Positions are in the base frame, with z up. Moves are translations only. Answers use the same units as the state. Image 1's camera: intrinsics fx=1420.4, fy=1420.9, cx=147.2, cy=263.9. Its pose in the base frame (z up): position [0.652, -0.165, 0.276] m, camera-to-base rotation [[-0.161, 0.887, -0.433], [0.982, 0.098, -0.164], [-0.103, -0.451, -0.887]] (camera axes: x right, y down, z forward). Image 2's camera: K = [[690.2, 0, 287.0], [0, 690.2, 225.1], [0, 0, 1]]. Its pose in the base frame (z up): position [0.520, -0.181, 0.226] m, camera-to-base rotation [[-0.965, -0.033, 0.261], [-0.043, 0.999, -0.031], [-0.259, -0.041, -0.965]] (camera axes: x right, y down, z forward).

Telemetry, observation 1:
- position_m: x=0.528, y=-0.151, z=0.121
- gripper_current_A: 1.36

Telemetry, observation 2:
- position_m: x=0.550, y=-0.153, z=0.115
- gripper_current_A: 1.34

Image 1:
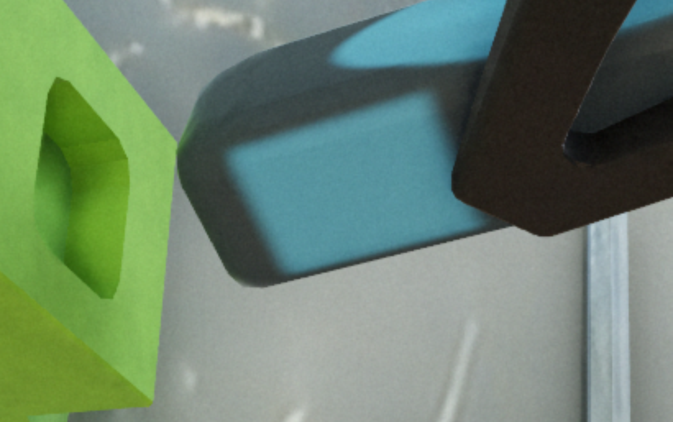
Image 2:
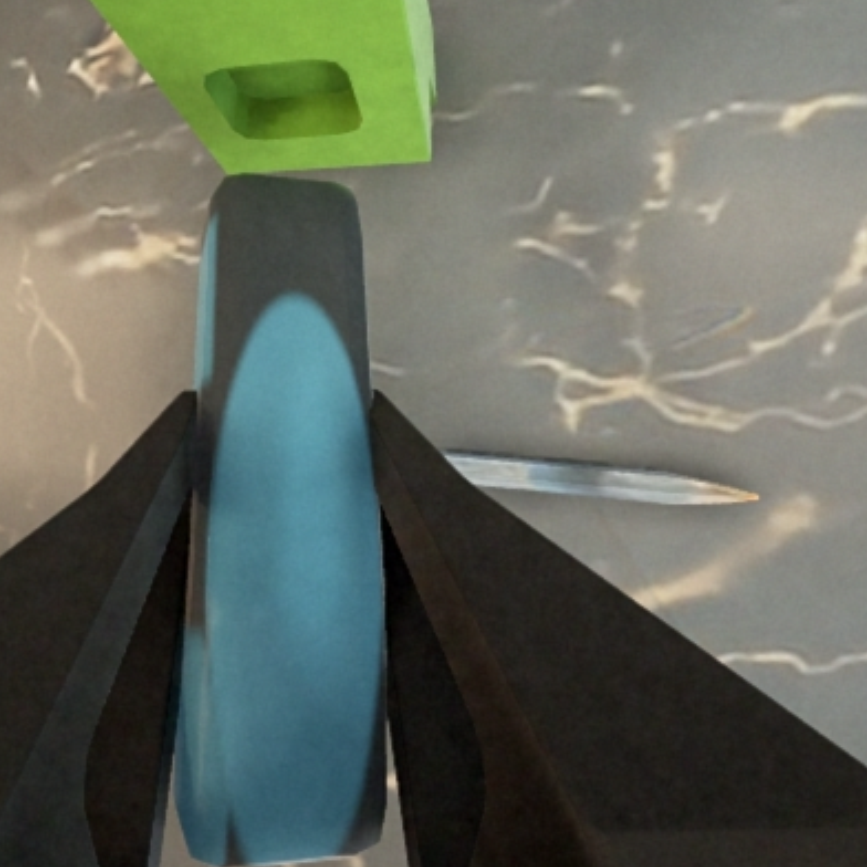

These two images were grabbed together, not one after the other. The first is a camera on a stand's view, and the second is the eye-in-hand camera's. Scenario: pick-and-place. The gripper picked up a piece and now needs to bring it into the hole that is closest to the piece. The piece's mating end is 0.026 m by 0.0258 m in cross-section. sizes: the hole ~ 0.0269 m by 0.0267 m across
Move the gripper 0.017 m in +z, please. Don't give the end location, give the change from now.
x=0.000, y=0.000, z=0.017
